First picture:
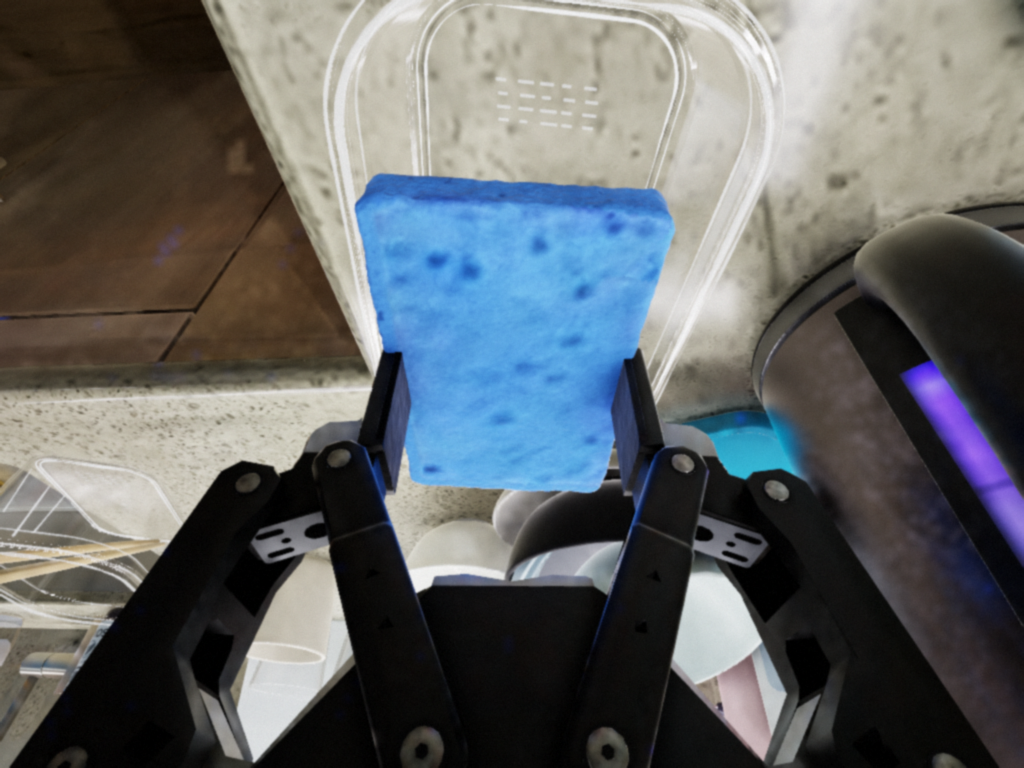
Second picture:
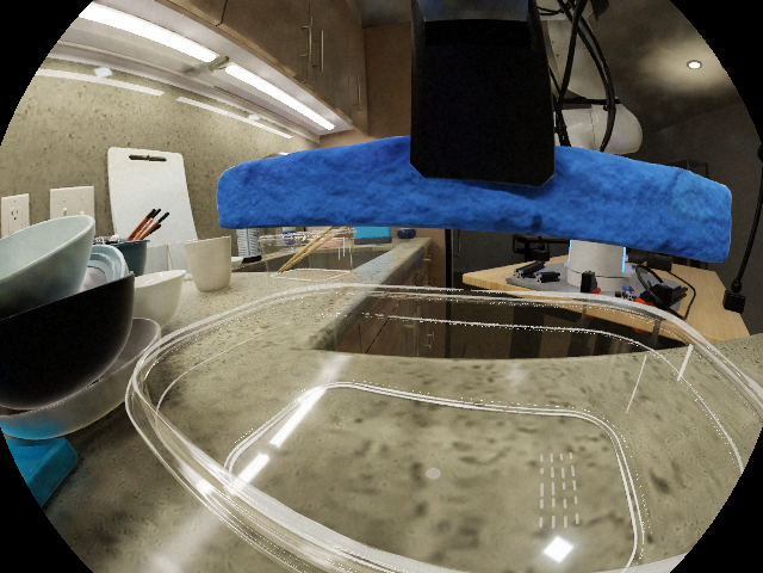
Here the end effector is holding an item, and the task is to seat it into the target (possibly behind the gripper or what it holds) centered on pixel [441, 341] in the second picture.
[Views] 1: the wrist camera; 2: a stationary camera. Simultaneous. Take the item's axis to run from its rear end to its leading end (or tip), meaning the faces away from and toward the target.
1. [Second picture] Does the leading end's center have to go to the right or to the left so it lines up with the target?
left
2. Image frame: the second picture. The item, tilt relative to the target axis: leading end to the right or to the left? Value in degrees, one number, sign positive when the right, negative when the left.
-4
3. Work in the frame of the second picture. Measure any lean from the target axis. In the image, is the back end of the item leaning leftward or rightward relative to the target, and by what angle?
Rightward, 4°
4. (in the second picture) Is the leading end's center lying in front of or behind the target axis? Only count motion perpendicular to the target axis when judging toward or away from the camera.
behind
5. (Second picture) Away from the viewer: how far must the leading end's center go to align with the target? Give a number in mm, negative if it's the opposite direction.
-5.2
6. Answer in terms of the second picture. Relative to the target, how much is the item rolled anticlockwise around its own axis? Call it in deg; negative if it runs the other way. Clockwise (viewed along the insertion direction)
3
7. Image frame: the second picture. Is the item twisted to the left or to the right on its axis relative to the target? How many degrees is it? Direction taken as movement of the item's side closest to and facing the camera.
3° right
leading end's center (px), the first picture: [511, 355]
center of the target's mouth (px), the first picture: [530, 308]
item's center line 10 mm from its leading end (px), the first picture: [510, 377]
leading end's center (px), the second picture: [471, 226]
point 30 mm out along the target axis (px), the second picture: [440, 232]
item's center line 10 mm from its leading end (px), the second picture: [471, 189]
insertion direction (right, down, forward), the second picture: [0.06, 0.97, 0.23]
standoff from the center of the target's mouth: 31.5 mm
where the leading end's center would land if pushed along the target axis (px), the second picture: [469, 335]
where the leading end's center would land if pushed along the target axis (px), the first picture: [514, 291]
